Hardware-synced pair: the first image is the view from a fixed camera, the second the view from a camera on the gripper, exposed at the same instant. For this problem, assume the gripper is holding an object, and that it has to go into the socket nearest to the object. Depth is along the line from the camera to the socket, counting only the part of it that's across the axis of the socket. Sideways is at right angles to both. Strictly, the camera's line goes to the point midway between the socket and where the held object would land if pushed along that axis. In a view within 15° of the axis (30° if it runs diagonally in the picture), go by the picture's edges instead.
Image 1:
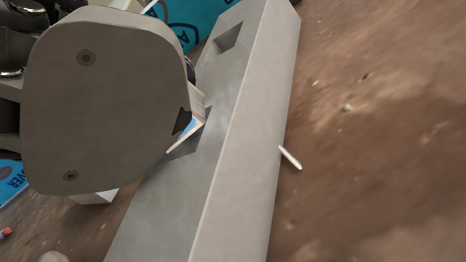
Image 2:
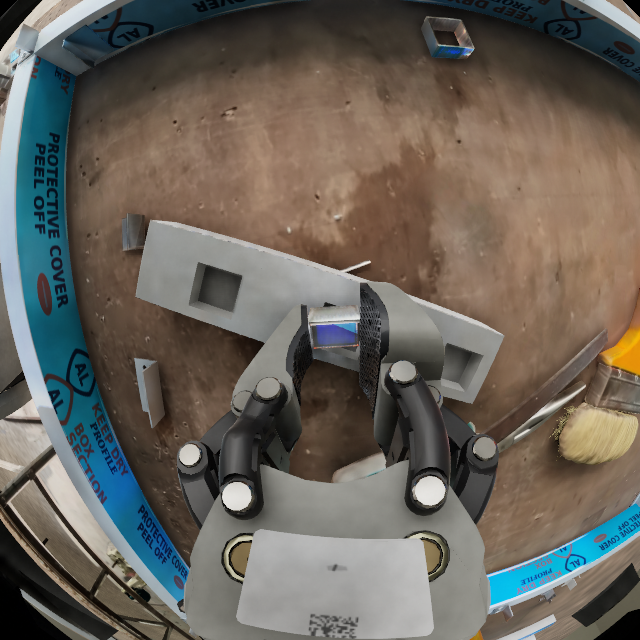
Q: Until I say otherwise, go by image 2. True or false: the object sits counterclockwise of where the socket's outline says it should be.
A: True.
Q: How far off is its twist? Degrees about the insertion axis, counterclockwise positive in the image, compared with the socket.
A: +22
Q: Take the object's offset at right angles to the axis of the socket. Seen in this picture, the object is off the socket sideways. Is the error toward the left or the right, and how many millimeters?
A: Toward the left, 2.8 mm
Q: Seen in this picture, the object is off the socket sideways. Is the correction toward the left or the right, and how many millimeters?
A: Toward the right, 2.8 mm
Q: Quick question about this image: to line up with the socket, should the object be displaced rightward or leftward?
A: It should be displaced rightward.
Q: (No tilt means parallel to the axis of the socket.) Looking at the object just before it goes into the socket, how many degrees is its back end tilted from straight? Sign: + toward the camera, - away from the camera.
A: -3°
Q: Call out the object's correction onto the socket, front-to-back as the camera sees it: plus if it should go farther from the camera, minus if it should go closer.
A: +3.4 mm
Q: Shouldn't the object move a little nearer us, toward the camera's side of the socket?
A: No
